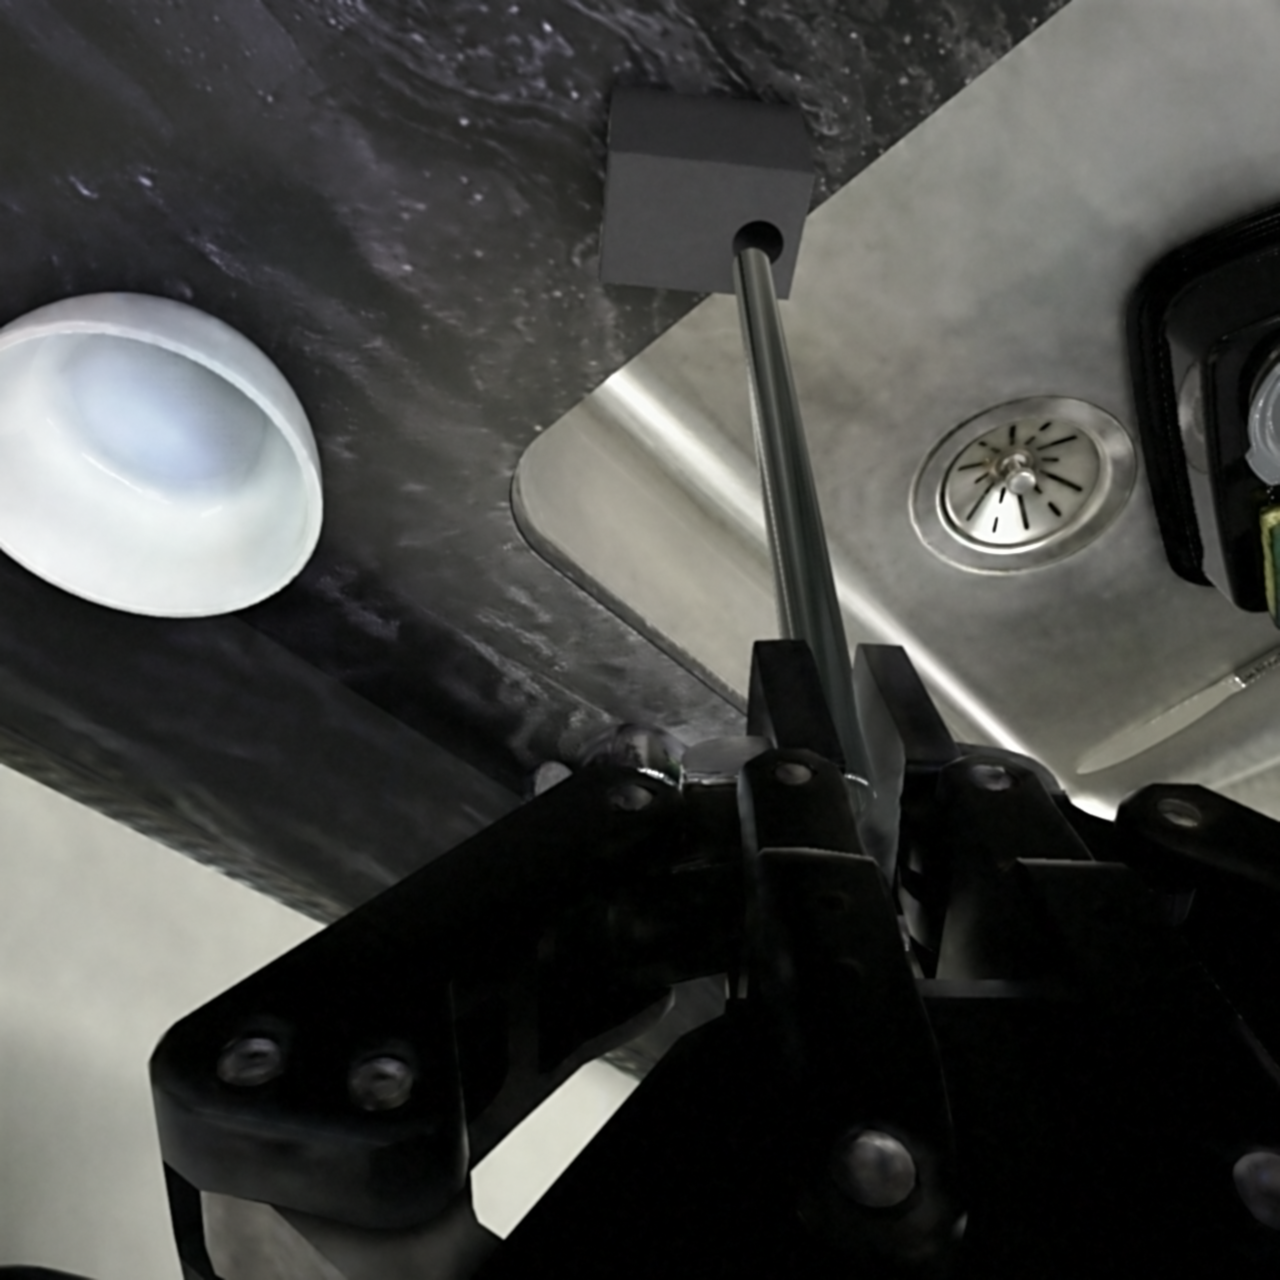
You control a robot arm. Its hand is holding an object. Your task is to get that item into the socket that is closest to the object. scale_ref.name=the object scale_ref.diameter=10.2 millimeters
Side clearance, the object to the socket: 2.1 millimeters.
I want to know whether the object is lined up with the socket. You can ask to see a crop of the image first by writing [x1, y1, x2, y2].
[670, 170, 870, 370]
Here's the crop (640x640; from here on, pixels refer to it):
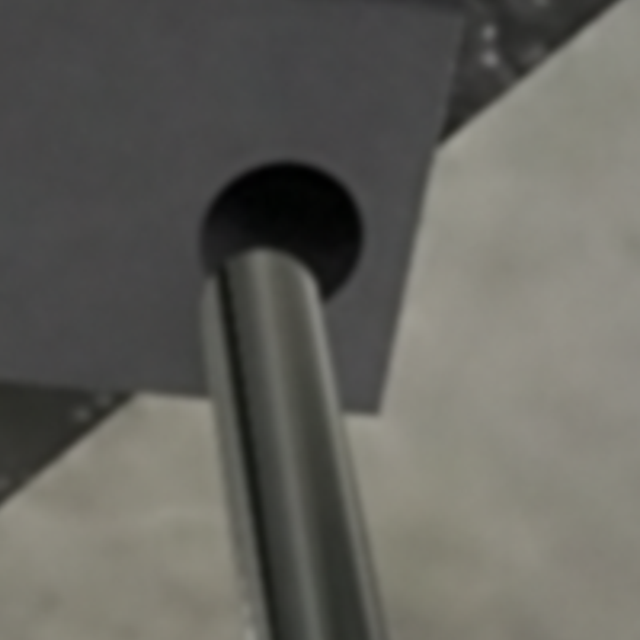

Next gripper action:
Tilt the object's rear end 8° to the far side, pivoting on its leading end. Shift the object 0.0026 m right and 0.0027 m to the near side. Then push it straight in.
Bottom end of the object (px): (259, 309)
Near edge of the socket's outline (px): (270, 162)
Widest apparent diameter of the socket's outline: 168 px
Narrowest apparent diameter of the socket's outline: 153 px
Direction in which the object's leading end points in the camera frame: [0.02, -0.59, 0.81]
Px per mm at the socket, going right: 11.7
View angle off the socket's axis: 26°
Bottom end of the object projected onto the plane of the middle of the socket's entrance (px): (255, 274)
